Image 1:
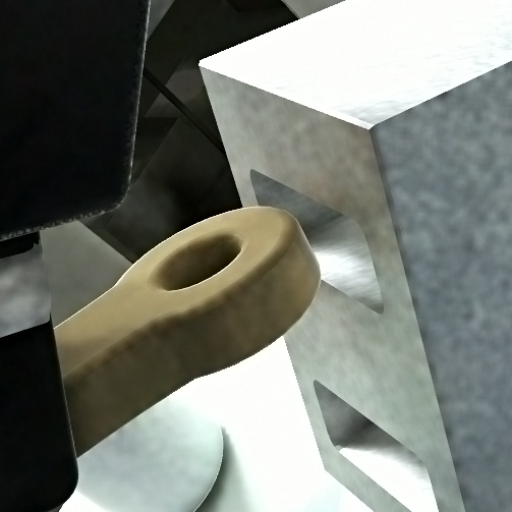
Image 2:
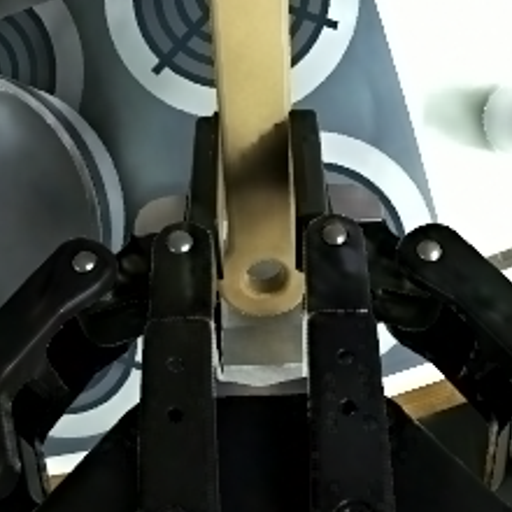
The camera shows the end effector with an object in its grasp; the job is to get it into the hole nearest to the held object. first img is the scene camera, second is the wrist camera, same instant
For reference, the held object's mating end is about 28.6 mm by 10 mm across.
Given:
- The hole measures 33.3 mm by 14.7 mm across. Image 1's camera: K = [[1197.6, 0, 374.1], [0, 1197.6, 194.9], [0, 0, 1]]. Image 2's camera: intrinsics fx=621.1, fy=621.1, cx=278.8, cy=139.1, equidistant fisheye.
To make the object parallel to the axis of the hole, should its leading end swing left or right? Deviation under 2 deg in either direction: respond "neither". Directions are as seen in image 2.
neither

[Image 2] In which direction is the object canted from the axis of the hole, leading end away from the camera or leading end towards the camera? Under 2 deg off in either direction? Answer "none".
towards

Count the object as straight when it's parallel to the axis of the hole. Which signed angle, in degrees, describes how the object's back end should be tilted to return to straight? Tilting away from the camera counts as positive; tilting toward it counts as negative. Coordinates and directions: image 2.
-7.7°

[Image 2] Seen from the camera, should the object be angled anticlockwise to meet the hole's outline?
No

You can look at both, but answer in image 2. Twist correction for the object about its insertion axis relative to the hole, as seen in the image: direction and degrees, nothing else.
clockwise 5.2°

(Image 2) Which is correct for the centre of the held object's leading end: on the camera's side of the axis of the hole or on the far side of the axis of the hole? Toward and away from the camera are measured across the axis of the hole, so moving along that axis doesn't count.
camera's side

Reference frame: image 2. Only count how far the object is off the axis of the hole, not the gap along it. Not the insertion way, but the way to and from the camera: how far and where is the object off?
3 mm too close to the camera

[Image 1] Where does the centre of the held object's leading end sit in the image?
[298, 233]

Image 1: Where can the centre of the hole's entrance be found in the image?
[312, 237]

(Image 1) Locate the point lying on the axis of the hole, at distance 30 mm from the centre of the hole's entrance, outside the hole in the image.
[123, 333]

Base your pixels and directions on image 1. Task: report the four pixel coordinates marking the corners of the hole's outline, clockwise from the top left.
[246, 165], [362, 224], [387, 319], [271, 249]

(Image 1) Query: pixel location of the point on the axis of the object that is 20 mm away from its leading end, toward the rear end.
[179, 313]

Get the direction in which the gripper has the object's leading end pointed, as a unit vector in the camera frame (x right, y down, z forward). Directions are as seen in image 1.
[0.77, -0.52, 0.37]

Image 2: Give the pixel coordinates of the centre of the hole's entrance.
[271, 308]

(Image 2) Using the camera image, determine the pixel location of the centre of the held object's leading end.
[266, 308]

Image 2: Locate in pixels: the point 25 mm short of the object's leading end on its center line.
[261, 238]

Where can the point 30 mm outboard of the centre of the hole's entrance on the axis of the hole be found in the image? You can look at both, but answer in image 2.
[268, 232]

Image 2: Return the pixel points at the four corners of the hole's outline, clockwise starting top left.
[218, 293], [323, 289], [328, 322], [217, 327]

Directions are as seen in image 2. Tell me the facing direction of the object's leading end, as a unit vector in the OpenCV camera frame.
[0.04, 0.92, 0.38]

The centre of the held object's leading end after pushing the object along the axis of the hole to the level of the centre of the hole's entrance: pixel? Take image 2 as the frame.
[266, 314]

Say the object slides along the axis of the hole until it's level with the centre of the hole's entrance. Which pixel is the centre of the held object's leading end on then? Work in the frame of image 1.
[314, 225]
